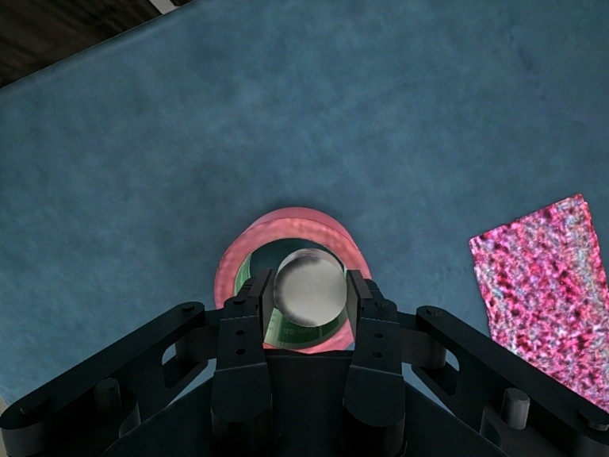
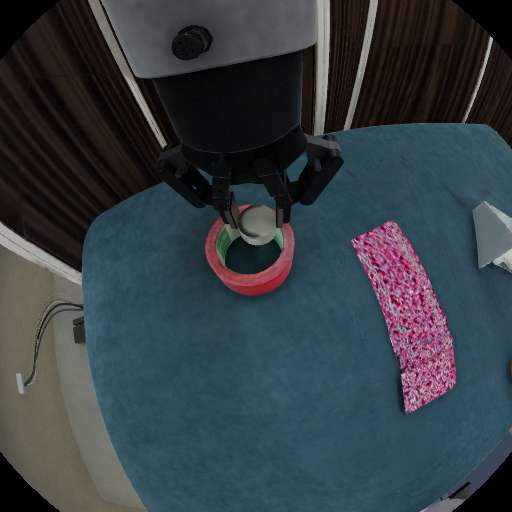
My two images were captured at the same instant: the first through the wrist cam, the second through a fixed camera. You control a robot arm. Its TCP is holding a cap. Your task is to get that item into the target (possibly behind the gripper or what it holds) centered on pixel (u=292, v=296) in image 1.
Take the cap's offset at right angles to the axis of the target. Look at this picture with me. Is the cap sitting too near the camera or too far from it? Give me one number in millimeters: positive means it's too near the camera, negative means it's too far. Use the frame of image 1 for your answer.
+13.2 mm

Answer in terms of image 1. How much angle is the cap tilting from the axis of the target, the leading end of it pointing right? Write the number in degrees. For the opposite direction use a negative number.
0
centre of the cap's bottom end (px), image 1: (310, 280)
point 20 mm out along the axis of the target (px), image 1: (290, 311)
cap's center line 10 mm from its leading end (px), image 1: (310, 287)
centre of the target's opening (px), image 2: (248, 241)
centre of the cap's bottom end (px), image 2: (258, 228)
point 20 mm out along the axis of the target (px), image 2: (246, 232)
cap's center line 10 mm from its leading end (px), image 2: (257, 224)
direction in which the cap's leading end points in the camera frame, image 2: [0.10, 0.40, 0.91]
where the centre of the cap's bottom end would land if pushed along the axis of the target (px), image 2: (258, 231)
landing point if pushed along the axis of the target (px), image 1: (310, 277)

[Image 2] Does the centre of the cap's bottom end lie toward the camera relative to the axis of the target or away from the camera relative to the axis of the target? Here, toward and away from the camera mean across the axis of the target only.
away

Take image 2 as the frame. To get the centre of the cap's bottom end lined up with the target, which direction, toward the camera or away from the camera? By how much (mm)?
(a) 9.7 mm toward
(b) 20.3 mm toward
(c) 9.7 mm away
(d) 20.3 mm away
a
